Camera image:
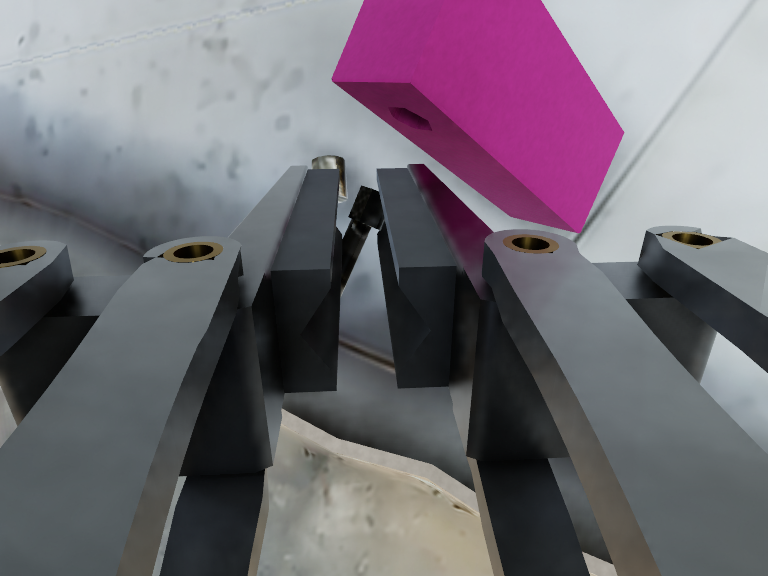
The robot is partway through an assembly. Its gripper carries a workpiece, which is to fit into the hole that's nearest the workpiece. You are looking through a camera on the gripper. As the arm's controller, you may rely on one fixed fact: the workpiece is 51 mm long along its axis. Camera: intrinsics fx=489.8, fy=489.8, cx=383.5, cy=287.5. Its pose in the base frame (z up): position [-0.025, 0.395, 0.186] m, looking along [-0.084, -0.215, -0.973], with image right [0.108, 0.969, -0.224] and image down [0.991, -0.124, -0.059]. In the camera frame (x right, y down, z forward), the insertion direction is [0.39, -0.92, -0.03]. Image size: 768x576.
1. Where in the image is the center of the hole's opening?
[410, 118]
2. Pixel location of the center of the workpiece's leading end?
[377, 192]
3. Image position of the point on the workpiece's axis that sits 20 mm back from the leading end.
[346, 266]
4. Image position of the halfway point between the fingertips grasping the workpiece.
[359, 209]
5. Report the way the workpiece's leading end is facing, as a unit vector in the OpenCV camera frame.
[0.40, -0.91, -0.08]
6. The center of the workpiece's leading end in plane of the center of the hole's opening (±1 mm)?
no
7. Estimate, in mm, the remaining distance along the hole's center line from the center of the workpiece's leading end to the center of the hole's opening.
20.3 mm
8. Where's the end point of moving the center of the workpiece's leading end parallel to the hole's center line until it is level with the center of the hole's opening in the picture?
[410, 116]
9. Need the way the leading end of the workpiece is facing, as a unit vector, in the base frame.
[-0.86, 0.52, 0.04]
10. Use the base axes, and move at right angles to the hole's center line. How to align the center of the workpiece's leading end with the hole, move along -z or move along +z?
-z
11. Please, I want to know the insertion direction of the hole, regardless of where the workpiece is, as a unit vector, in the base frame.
[-0.87, 0.50, 0.00]
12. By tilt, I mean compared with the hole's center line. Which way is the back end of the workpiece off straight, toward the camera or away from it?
Away from the camera, by 2.5°.
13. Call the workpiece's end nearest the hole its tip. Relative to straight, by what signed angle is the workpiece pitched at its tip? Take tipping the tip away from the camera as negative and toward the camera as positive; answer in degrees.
+2.5°
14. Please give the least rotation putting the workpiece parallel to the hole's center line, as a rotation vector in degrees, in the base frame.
[-1, -2, 1]
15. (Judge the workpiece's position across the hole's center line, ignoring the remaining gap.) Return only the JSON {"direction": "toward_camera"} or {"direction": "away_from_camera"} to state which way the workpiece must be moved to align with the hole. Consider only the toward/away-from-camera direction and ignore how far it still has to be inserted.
{"direction": "away_from_camera"}
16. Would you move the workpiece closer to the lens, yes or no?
No
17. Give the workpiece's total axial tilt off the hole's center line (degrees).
2.5°
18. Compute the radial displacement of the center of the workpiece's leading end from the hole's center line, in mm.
2.0 mm
